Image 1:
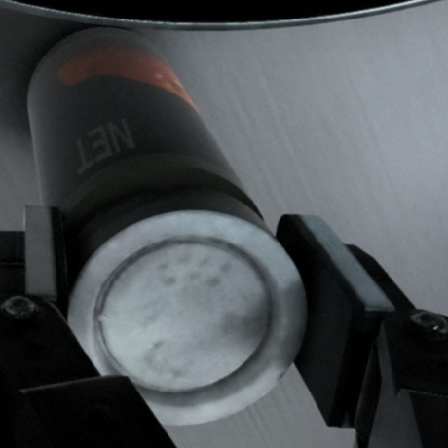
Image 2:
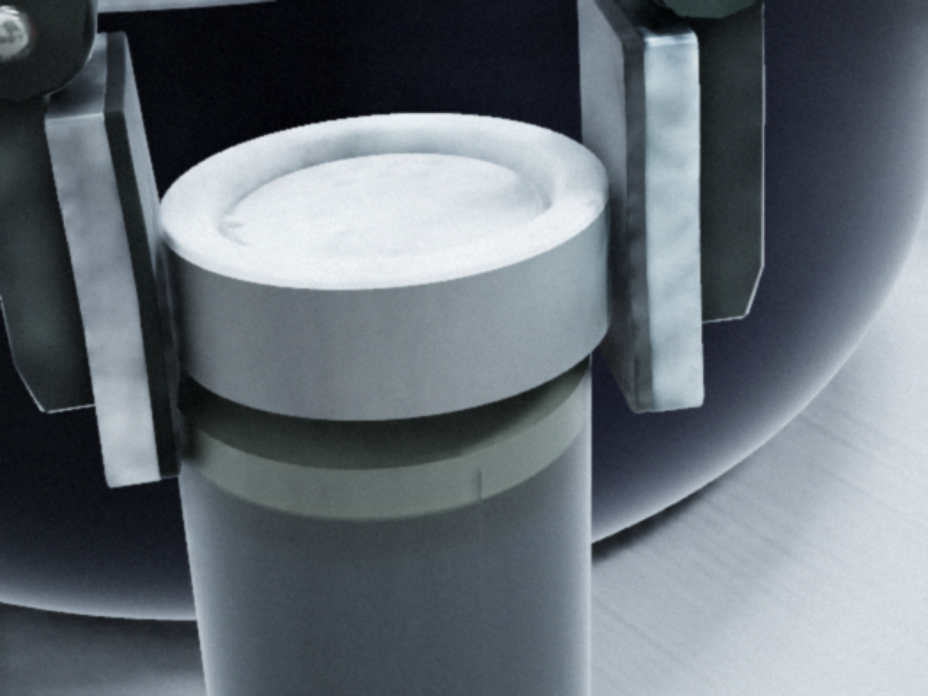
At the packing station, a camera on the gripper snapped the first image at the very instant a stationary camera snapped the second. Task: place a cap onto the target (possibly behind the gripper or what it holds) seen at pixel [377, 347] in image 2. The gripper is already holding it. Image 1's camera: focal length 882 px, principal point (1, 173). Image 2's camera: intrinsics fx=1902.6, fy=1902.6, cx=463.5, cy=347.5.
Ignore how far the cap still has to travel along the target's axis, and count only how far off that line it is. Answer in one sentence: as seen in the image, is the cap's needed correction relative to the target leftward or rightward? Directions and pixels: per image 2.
Its needed correction is leftward.
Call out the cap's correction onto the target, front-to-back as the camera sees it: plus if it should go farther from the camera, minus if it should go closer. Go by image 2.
+2 mm
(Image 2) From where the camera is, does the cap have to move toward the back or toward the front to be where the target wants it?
back
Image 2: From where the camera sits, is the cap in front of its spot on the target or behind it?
in front
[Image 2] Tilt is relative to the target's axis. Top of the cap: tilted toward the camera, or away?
Away
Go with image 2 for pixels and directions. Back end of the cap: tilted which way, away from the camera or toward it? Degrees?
Away from the camera, 5°
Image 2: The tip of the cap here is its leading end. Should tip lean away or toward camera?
away
